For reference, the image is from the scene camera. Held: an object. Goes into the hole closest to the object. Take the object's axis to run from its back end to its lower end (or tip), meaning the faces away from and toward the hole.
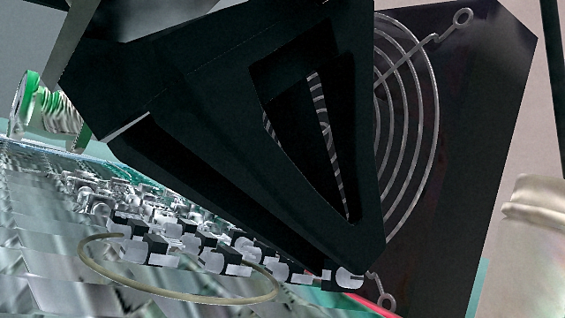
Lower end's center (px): (337, 291)
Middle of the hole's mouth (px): (327, 298)
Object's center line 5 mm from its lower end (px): (338, 275)
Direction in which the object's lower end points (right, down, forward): [-0.10, 0.97, -0.22]
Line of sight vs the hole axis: 77 degrees
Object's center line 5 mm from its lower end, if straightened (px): (341, 276)
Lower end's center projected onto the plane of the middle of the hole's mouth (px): (335, 298)

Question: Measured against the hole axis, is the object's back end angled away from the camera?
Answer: Yes

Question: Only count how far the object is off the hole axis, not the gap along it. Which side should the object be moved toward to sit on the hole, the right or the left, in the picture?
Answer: left

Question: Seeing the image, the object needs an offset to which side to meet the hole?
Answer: The left

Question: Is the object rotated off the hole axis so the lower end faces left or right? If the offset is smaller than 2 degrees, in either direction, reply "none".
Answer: Right

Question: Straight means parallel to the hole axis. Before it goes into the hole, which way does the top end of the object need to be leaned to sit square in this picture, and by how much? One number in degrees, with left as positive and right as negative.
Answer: -11°
